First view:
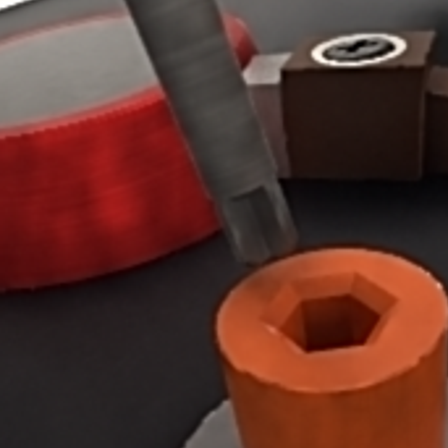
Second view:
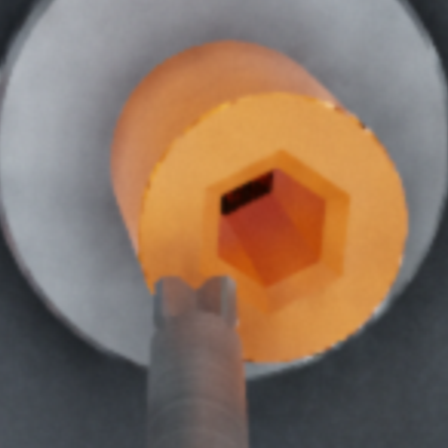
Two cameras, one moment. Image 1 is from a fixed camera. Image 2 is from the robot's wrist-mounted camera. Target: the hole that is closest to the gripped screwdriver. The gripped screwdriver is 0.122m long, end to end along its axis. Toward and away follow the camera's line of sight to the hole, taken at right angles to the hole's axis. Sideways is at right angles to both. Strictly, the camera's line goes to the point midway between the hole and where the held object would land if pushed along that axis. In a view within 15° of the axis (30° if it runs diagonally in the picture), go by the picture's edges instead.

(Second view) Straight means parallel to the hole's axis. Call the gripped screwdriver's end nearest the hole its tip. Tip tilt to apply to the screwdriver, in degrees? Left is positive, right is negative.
+12°
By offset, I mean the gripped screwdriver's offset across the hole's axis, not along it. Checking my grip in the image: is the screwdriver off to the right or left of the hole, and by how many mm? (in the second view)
Left, 10.3 mm
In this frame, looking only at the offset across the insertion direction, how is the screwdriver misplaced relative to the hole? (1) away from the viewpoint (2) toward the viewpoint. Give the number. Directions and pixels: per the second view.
1
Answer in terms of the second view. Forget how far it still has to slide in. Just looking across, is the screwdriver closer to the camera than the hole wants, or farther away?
farther away
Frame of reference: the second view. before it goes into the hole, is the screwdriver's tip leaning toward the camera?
yes
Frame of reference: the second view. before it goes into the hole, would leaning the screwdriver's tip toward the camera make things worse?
yes
